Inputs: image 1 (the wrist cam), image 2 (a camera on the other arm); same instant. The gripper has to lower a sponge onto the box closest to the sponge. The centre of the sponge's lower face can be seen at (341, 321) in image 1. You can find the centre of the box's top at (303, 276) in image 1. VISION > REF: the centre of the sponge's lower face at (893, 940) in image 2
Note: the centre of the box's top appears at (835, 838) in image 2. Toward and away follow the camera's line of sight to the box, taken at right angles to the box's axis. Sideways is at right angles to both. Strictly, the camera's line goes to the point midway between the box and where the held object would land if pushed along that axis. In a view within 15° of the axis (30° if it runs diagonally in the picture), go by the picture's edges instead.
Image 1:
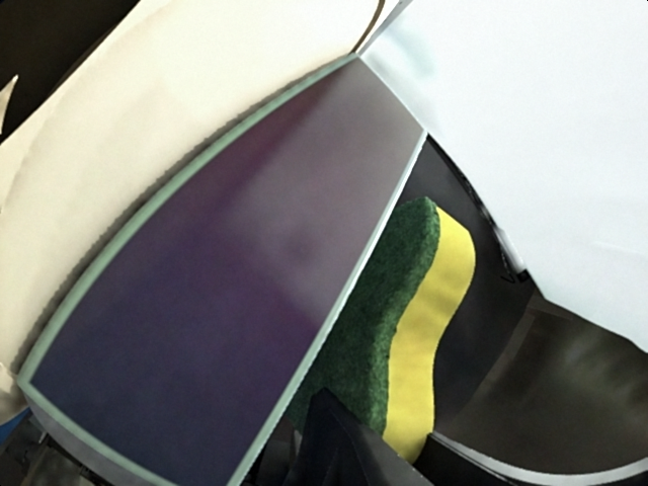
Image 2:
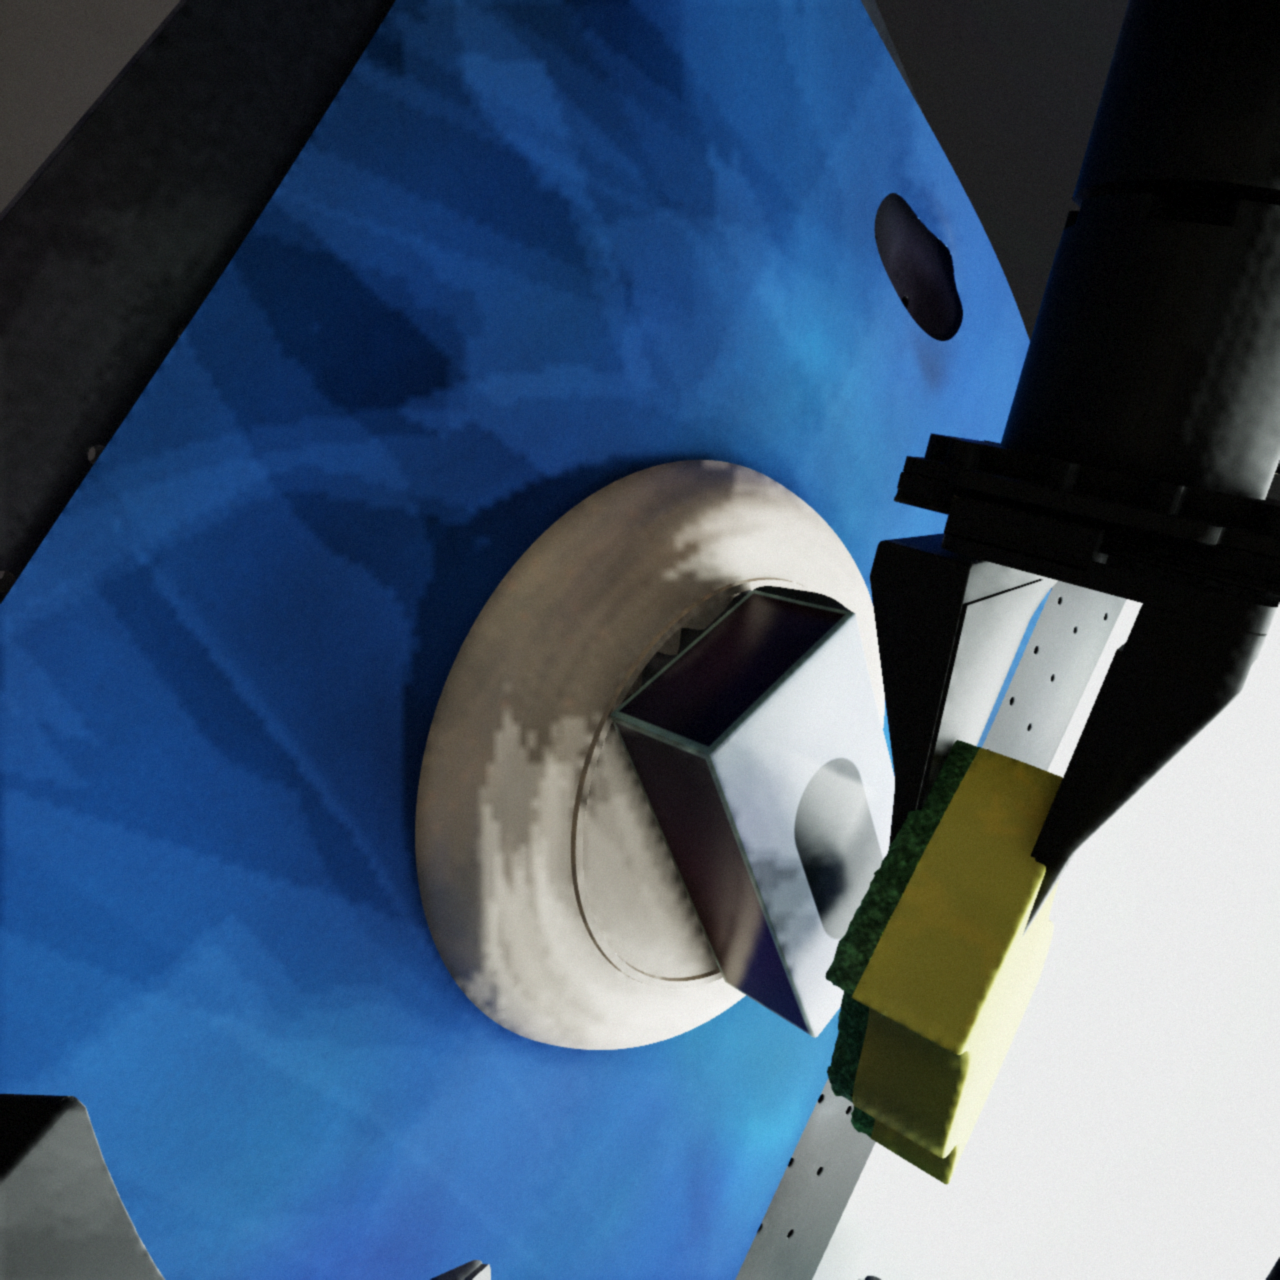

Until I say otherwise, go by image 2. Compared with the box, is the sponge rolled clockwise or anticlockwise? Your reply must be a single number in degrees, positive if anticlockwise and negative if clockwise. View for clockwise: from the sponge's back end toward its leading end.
+7

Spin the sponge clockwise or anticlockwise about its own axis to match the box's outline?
Clockwise
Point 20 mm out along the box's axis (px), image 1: (348, 314)
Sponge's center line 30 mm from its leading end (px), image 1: (396, 341)

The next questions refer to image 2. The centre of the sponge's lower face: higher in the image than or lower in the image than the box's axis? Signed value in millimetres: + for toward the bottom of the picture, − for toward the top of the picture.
+18.2

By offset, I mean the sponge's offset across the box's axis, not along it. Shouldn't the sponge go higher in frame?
Yes

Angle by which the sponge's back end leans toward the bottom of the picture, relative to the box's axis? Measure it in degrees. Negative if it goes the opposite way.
0
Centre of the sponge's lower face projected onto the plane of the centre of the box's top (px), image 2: (799, 893)

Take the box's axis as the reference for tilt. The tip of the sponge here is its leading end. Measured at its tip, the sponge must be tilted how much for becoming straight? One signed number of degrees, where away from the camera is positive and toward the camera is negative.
+15°

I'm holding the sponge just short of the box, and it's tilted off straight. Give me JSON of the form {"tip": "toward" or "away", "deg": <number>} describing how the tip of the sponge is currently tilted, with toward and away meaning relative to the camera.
{"tip": "toward", "deg": 15}
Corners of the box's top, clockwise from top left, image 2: (709, 755), (859, 610), (927, 898), (815, 1041)
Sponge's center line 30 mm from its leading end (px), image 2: (1011, 999)
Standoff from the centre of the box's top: 30.2 mm
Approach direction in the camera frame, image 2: [-0.67, -0.21, 0.72]

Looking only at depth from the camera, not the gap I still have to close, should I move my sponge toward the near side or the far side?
Toward the far side.

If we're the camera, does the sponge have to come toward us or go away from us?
away from us
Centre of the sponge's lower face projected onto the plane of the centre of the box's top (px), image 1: (284, 274)
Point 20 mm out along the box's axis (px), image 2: (896, 864)

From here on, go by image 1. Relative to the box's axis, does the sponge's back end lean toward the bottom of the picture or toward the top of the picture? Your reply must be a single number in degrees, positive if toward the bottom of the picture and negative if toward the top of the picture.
-15

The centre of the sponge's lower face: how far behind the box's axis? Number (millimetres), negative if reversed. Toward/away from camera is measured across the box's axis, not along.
+18.8

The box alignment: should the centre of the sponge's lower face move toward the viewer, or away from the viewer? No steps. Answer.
Toward
